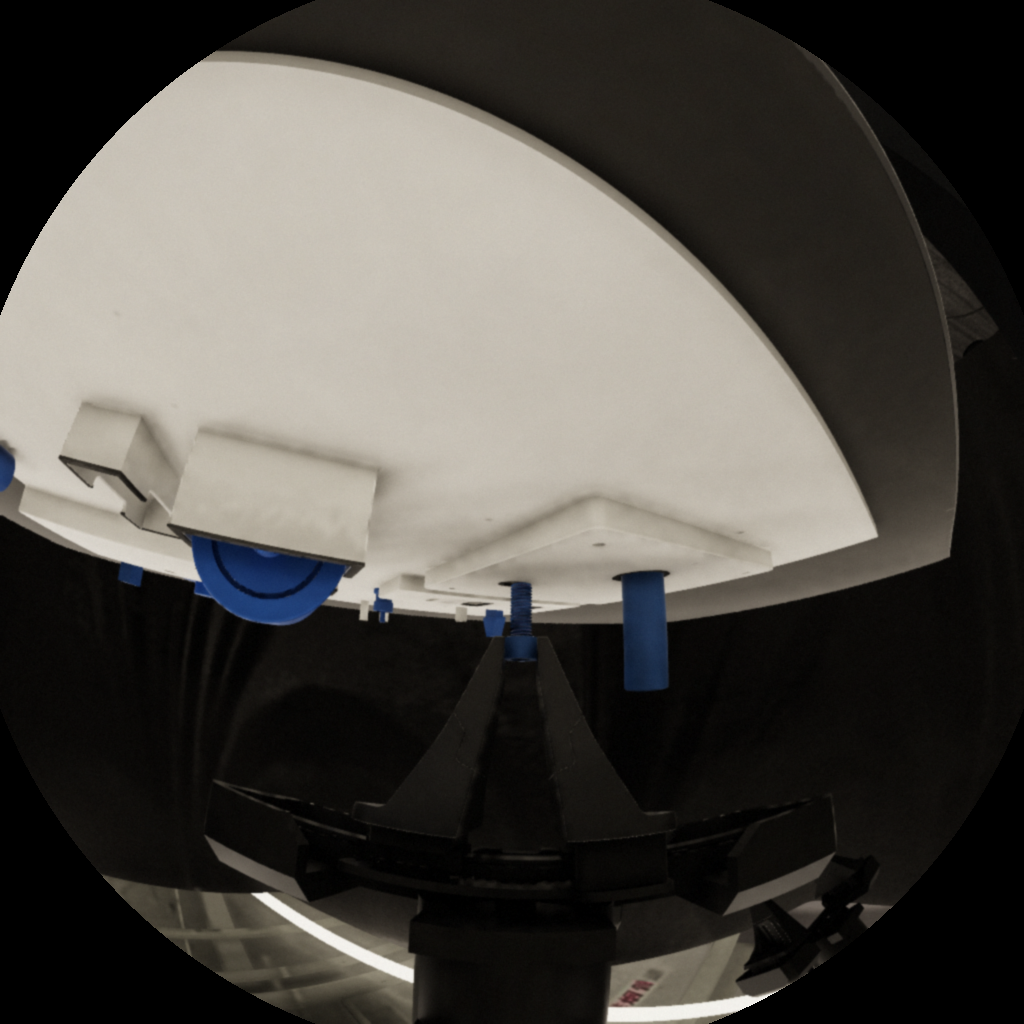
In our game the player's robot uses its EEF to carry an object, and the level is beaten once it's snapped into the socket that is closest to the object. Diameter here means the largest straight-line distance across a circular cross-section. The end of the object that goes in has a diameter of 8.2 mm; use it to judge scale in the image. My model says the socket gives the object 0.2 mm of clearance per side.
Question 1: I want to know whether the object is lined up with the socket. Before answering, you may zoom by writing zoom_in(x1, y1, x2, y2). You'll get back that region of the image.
zoom_in(470, 560, 570, 660)
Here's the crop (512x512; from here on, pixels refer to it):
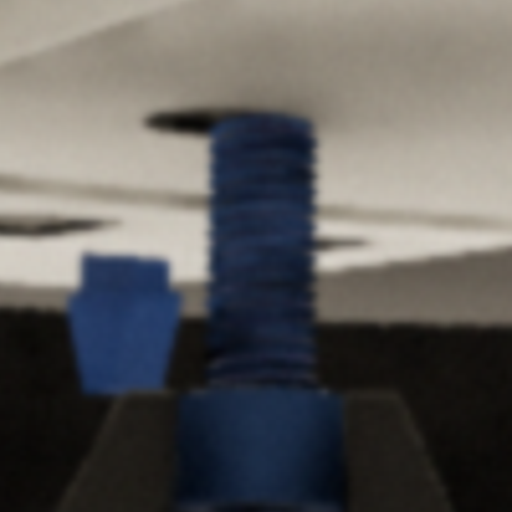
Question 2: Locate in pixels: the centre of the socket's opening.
(226, 124)
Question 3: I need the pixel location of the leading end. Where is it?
(263, 129)
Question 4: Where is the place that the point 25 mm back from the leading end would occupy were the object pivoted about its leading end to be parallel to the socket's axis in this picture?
(260, 465)
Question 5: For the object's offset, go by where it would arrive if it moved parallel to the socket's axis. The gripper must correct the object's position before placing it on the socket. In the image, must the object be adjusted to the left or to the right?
To the left
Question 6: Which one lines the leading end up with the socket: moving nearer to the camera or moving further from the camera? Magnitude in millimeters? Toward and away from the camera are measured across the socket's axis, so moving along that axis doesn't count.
Hard to tell from this view: somewhere between 3.0 mm nearer and 8.0 mm further. A closer look or another angle would help.
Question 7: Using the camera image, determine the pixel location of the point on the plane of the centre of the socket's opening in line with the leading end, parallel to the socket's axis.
(263, 113)
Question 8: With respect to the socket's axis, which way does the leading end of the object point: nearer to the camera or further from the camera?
Further
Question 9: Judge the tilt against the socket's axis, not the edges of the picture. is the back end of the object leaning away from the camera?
no
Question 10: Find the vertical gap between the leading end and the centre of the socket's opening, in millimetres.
1.2 mm
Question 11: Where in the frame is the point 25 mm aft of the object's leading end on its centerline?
(262, 462)
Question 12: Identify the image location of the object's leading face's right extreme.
(319, 129)
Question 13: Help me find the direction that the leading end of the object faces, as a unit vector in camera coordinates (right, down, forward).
[0.01, -0.88, 0.47]
